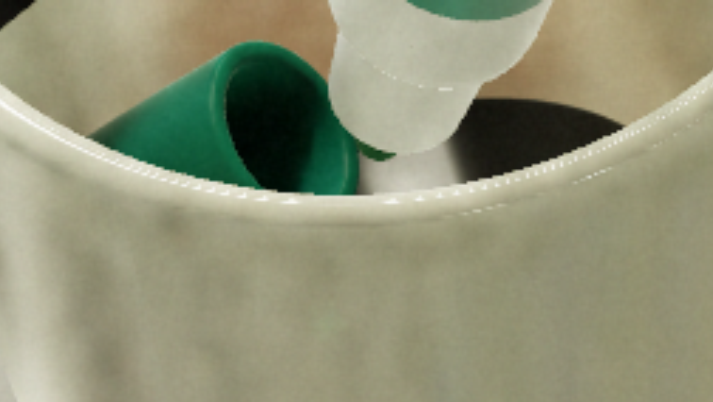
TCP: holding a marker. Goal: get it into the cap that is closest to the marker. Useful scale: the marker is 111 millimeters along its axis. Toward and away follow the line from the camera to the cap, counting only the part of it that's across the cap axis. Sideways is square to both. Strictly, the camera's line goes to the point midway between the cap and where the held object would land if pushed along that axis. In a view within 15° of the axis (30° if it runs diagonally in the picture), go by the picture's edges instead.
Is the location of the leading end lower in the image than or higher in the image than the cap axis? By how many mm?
lower, 4.7 mm
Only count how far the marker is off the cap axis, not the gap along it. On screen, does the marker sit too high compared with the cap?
No
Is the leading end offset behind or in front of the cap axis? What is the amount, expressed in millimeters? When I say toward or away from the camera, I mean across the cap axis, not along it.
behind, 4.3 mm
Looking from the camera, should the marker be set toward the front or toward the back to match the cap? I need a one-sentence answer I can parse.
It should be set toward the front.
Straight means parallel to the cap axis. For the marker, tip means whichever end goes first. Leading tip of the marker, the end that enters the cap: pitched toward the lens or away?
Away
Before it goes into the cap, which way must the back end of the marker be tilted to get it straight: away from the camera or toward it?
The back end must be tilted 20° away from the camera.
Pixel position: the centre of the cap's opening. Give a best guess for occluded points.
(288, 133)
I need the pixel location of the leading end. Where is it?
(376, 146)
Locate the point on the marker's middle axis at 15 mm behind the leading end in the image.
(415, 43)
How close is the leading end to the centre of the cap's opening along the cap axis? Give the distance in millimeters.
3.4 mm
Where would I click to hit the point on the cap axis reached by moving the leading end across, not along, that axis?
(315, 115)
